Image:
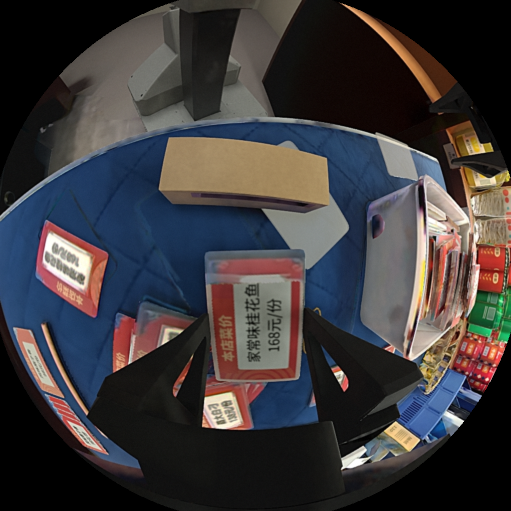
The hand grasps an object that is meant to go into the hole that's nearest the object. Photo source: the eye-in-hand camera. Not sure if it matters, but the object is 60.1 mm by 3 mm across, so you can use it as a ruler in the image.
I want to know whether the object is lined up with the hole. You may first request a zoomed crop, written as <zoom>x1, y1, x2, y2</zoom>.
<zoom>140, 100, 400, 360</zoom>
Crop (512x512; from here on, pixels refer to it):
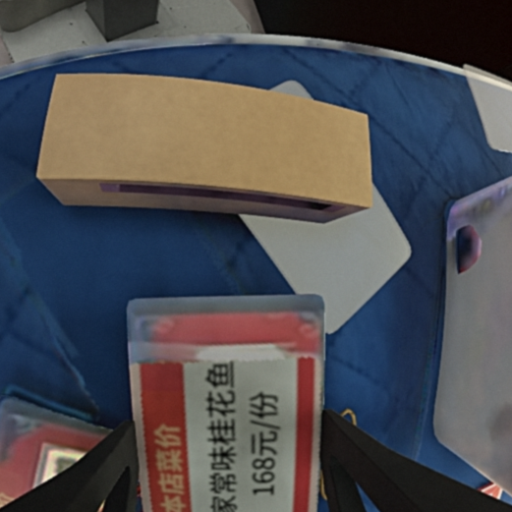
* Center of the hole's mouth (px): (228, 195)
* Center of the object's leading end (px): (224, 295)
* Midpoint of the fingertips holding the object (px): (227, 432)
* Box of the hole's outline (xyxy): [116, 184, 333, 210]
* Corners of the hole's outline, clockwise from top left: (116, 184), (333, 205), (321, 210), (118, 191)
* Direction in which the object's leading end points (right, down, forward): [-0.02, -1.00, -0.03]
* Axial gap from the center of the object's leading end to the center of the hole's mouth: 29.8 mm
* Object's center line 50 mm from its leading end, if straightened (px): (218, 451)
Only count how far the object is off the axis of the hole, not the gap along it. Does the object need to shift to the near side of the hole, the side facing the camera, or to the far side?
near
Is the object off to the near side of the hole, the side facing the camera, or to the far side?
far
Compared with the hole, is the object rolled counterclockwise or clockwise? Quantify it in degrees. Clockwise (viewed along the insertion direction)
Counterclockwise, 13°
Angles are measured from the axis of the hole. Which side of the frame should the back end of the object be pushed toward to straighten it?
Left
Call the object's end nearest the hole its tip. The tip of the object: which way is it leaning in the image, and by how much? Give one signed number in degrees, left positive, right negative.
4°
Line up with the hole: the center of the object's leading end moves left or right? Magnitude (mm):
Left, 0.2 mm
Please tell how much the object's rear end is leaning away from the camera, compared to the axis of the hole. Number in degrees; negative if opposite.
-1
